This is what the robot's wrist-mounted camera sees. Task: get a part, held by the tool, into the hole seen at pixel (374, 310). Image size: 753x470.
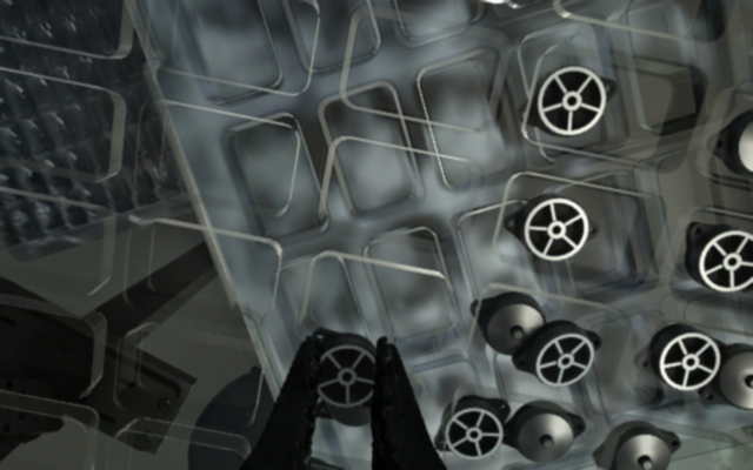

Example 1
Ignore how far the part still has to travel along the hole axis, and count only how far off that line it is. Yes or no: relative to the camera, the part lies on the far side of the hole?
Yes
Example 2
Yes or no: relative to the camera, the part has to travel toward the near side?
Yes
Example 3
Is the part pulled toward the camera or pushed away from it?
pushed
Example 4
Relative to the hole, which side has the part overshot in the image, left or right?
Left
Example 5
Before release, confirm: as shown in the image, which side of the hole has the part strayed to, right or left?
Left
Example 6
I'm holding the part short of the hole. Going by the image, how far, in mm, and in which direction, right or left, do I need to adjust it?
6 mm, right
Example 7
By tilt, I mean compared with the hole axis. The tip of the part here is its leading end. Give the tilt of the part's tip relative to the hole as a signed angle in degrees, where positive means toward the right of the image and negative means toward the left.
-6°
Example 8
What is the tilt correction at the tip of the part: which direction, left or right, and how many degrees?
Right, 6°
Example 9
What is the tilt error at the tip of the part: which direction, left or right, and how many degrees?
Left, 6°
